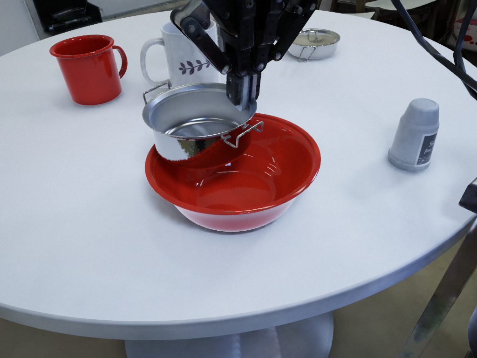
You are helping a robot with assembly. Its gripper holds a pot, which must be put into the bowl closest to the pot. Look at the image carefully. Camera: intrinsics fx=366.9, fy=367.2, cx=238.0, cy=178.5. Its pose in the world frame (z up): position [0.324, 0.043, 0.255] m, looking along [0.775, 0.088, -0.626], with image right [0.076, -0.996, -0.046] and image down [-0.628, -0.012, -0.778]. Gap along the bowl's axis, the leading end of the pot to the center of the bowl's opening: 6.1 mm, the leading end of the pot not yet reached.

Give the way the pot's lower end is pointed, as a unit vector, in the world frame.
[0.00, 0.01, -1.00]

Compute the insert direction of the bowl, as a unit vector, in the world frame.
[0.00, 0.00, -1.00]

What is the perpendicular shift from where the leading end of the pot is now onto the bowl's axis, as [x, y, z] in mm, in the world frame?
[-6.8, -27.1, 0.0]

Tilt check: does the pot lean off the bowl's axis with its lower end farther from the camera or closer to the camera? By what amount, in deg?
0 deg

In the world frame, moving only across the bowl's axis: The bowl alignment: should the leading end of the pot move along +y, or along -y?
-y

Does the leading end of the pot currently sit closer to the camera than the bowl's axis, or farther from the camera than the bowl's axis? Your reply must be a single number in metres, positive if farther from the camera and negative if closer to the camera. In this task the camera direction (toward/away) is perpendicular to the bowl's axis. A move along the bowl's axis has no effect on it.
0.0113

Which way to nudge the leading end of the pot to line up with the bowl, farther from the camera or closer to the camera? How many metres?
0.0113 m closer

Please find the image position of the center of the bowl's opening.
(232, 153)

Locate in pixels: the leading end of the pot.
(204, 143)

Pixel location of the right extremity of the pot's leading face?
(248, 140)

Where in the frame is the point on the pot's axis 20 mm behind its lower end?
(202, 125)

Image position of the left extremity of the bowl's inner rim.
(150, 161)

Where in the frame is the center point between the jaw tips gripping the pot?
(241, 105)

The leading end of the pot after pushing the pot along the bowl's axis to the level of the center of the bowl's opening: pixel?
(205, 149)
